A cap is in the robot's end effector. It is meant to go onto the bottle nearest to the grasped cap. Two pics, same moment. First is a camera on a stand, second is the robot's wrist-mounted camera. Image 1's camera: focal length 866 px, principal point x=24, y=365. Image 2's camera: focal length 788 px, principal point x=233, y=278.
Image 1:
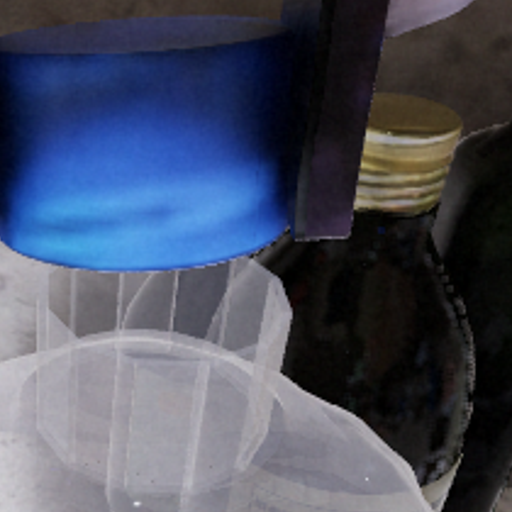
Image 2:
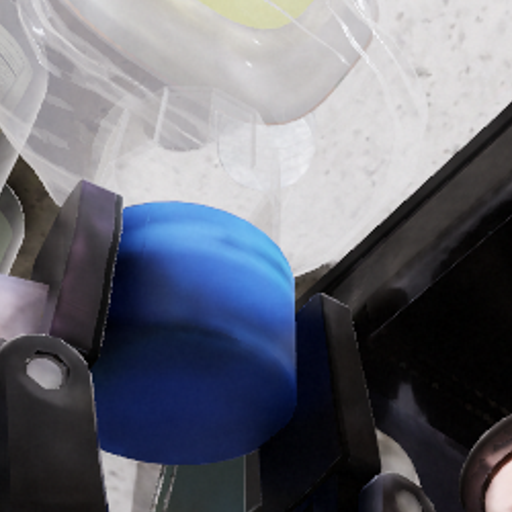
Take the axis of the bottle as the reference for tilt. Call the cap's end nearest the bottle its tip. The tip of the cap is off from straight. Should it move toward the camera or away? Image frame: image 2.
away
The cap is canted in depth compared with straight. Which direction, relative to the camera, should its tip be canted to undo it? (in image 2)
Away from the camera
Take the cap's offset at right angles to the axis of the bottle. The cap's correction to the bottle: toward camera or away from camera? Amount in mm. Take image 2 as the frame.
Toward camera, 7.8 mm.
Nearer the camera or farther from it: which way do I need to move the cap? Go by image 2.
Nearer the camera.
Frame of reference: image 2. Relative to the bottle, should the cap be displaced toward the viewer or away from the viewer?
Toward the viewer
